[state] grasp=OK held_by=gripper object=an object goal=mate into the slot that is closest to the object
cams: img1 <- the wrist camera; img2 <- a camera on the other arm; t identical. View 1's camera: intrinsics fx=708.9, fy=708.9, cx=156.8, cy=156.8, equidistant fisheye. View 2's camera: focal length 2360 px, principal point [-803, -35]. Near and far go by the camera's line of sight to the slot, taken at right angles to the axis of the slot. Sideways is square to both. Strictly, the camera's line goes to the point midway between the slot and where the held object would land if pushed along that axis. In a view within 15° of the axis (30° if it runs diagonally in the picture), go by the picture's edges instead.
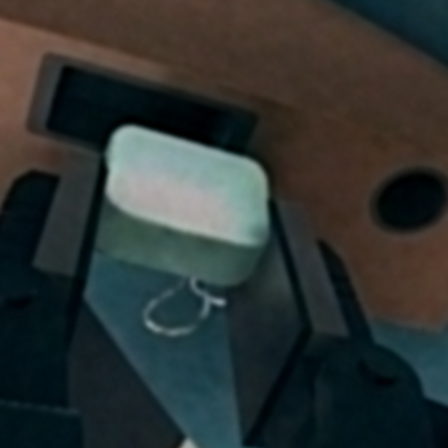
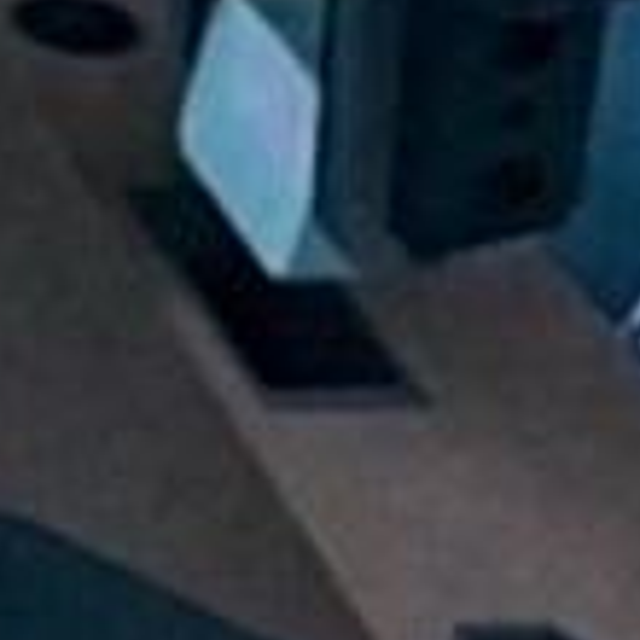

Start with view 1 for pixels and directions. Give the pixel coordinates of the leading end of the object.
[183, 164]

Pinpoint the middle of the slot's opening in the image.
[140, 122]

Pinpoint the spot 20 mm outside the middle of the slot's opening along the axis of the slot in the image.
[131, 196]

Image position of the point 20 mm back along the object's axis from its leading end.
[178, 242]

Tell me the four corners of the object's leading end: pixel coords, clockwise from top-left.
[118, 121], [264, 163], [244, 205], [104, 166]

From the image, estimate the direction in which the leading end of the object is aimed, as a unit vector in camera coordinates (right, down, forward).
[0.07, -0.57, 0.82]

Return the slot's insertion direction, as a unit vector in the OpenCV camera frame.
[0.05, -0.59, 0.81]

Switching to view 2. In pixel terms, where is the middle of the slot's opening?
[266, 290]

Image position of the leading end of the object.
[269, 209]

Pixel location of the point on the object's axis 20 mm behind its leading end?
[314, 51]

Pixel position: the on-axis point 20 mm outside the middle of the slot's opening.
[311, 127]

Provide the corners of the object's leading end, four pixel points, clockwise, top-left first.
[174, 140], [259, 137], [373, 285], [279, 289]

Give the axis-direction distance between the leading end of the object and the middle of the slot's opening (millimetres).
4 mm

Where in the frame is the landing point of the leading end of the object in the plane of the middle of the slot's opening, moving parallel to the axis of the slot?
[261, 237]

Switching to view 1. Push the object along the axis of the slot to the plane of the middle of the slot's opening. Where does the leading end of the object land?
[184, 152]

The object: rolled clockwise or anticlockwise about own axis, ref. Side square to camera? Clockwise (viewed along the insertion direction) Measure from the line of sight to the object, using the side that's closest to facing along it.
Clockwise

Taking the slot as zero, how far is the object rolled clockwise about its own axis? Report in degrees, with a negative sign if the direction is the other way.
-1

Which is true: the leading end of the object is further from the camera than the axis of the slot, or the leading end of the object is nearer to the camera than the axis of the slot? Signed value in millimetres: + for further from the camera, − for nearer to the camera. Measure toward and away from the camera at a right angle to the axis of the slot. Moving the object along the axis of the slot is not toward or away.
6

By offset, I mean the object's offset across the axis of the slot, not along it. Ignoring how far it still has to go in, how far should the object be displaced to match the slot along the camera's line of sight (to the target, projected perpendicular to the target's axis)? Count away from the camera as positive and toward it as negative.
-6 mm
